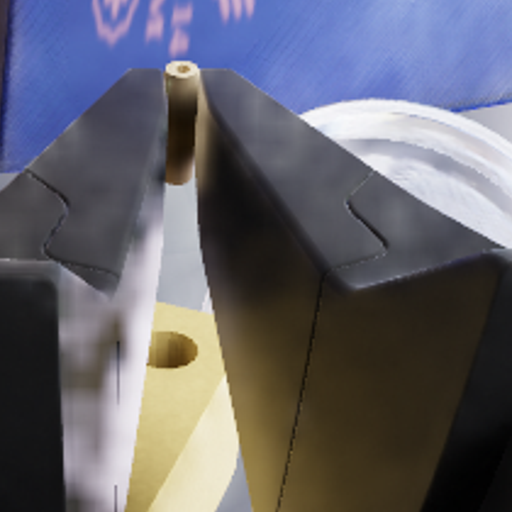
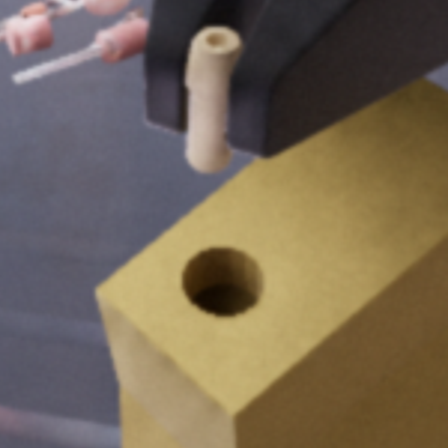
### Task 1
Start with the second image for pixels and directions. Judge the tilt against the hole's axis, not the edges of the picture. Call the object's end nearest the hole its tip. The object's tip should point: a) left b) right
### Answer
b
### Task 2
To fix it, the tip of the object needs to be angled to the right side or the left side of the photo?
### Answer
It needs to be angled to the right side.
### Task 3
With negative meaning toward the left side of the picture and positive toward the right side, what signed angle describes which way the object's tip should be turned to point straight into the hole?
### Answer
+6°
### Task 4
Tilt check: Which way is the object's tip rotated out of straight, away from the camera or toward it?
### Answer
The tip is rotated 10° toward the camera.
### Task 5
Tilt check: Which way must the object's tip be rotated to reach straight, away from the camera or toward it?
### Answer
The tip must be rotated 10° away from the camera.
